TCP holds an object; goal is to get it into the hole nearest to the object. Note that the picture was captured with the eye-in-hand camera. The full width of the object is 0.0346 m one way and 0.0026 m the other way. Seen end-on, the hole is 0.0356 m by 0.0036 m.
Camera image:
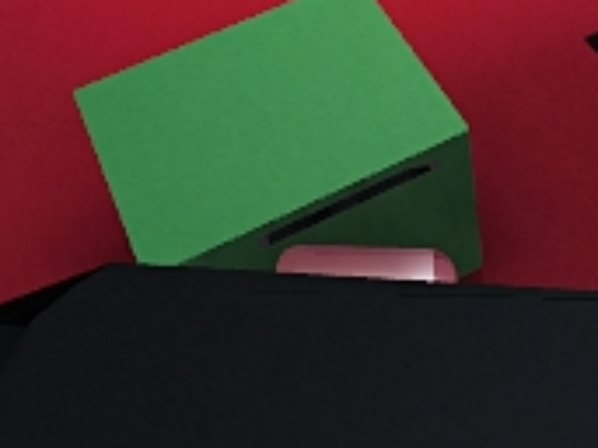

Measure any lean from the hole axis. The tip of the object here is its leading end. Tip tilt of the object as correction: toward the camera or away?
As correction, the tip should be tilted 8° toward the camera.
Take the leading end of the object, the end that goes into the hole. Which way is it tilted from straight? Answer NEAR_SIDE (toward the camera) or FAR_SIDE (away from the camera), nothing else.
FAR_SIDE
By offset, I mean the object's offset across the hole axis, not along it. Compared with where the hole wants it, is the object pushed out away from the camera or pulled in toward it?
Pushed out
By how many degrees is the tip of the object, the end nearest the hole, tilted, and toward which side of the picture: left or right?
24° to the right
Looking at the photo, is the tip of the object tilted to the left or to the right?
To the right.
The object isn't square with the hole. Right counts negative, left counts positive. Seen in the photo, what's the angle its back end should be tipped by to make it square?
-24°
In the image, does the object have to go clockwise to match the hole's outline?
No.
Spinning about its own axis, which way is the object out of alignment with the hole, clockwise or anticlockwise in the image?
It's out clockwise.
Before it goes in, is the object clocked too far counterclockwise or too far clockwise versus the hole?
clockwise
